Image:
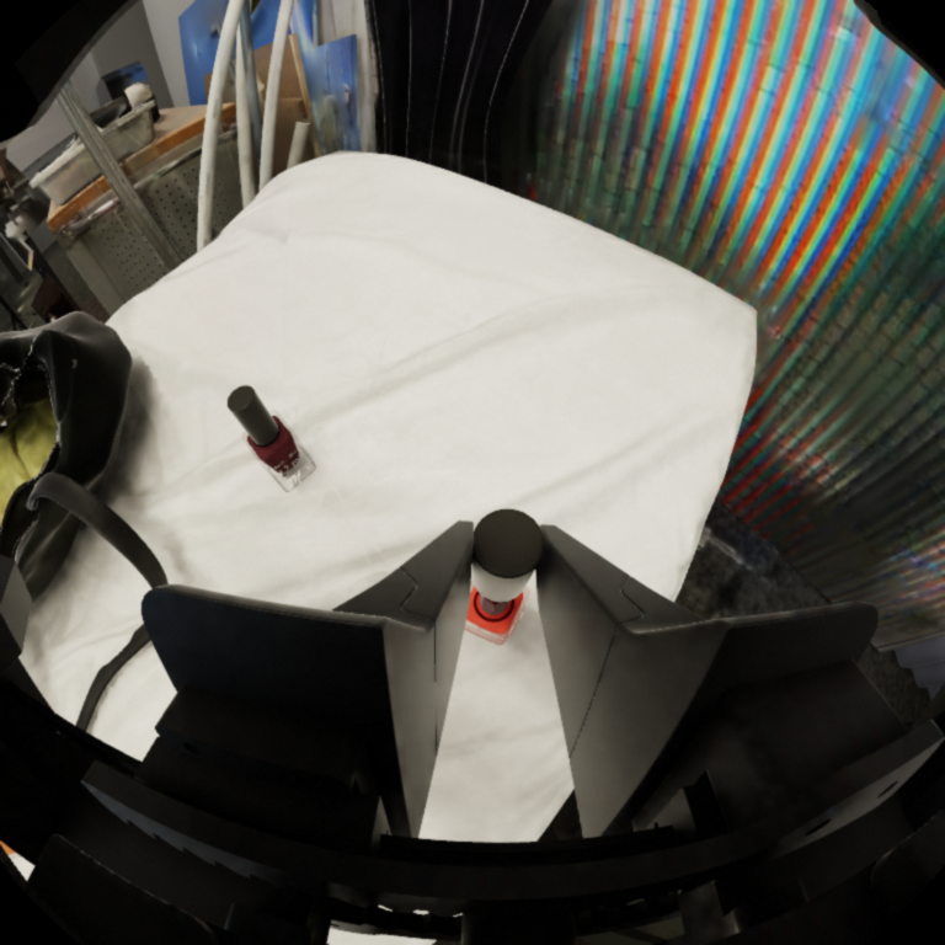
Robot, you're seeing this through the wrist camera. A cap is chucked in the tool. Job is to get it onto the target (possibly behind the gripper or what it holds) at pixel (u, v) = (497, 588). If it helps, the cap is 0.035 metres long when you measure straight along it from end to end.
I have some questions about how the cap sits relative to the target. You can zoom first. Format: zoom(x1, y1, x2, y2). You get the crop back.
zoom(450, 500, 580, 630)
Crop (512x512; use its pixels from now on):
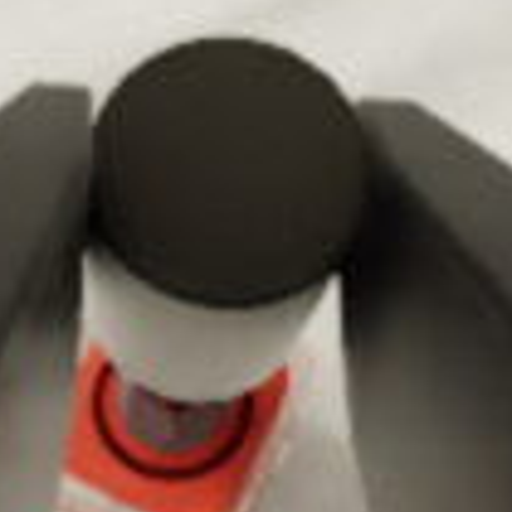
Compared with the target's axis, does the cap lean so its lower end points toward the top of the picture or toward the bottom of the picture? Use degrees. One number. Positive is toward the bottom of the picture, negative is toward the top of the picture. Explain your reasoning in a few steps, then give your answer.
Lower end at (197, 297)
30 mm back along its center line: (224, 188)
If it were straight, that would be at (226, 184)
The difference has a component of 4.0 px toward the bottom of the picture
At about 15.64 px/mm, that's 4.0 / 15.64 = 0.3 mm
Its top leans asin(0.3 / 30) = 1° that way, so its lower end points toward the top of the picture
So: -1
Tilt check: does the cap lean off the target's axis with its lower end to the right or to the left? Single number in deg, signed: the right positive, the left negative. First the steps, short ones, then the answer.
Lower end at (197, 297)
30 mm back along its center line: (224, 188)
If it were straight, that would be at (226, 184)
The difference has a component of 2.3 px to the left
At about 16.53 px/mm, that's 2.3 / 16.53 = 0.1 mm
Its top leans asin(0.1 / 30) = 0° that way
So: 0
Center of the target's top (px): (187, 348)
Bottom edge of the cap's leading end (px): (199, 402)
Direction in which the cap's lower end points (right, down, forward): [0.01, 0.45, 0.89]
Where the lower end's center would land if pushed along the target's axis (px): (178, 370)
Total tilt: 1 degree
